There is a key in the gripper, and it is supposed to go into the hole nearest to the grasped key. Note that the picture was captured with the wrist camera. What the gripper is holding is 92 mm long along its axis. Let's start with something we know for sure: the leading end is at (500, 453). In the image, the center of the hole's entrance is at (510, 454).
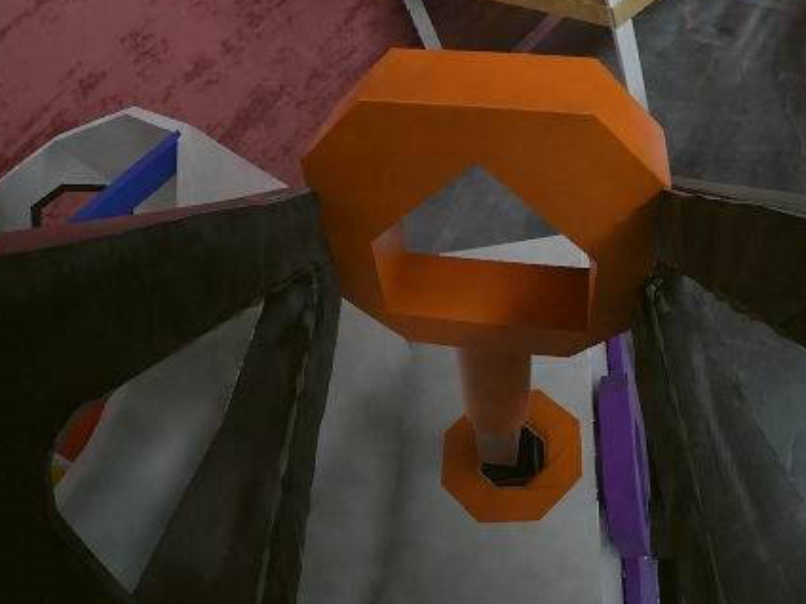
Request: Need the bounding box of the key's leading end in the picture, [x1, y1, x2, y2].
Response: [482, 438, 517, 468]
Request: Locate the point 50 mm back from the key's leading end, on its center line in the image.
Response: (492, 319)
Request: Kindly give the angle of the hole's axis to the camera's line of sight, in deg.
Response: 25°
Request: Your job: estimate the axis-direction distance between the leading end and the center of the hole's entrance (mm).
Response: 2.4 mm
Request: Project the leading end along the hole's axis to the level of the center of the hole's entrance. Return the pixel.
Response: (503, 456)
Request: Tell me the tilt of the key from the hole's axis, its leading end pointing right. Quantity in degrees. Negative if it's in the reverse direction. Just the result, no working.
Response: -15
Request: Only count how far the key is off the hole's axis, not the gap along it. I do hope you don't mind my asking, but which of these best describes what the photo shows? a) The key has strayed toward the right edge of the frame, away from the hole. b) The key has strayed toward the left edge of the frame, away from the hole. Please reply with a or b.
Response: b
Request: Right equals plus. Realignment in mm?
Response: 1.6 mm
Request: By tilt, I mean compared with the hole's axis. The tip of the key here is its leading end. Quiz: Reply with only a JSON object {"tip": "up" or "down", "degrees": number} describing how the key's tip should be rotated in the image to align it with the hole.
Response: {"tip": "up", "degrees": 5}
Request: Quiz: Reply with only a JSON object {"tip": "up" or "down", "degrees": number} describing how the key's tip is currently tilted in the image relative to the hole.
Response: {"tip": "down", "degrees": 5}
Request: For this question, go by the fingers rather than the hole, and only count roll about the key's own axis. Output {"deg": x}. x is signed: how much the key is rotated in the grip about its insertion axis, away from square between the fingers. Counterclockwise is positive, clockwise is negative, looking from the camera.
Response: {"deg": -9}
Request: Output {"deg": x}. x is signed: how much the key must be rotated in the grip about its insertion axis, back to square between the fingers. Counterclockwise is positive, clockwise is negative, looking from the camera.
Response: {"deg": 9}
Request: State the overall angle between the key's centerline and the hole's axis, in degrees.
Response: 16°
